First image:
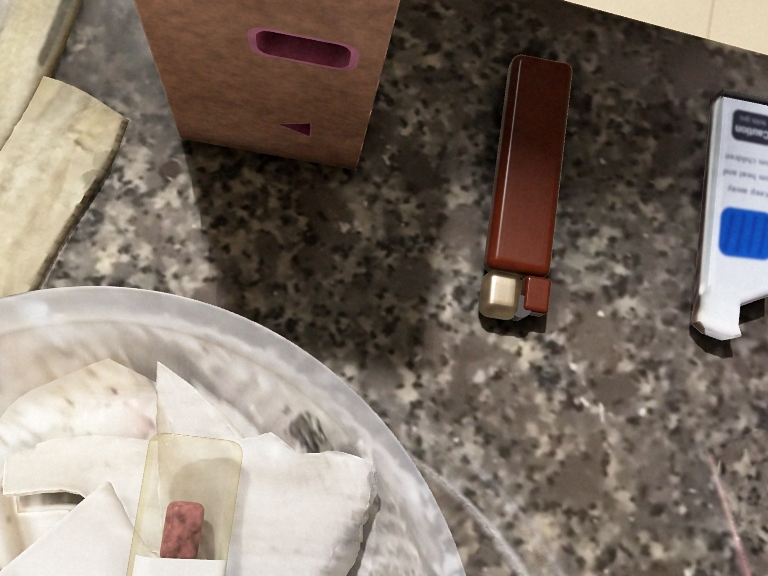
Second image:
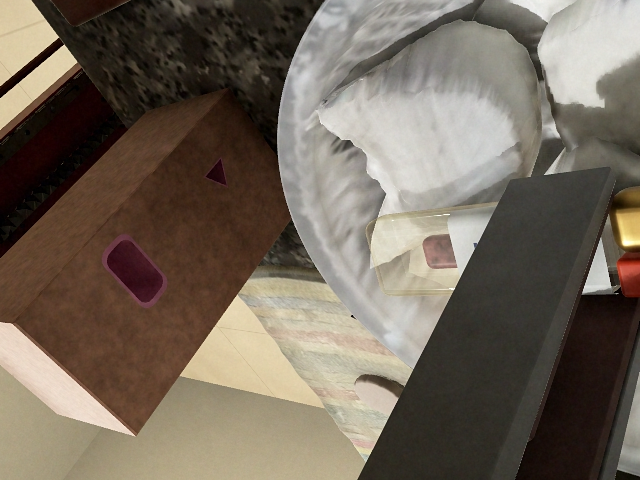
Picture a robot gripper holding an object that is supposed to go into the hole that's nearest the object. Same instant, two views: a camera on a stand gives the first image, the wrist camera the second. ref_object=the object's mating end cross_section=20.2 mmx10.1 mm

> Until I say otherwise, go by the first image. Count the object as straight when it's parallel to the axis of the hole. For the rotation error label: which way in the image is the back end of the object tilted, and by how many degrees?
Right, 1.6°
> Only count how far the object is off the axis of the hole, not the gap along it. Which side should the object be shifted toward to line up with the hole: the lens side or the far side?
the lens side
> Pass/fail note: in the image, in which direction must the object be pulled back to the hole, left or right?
Right
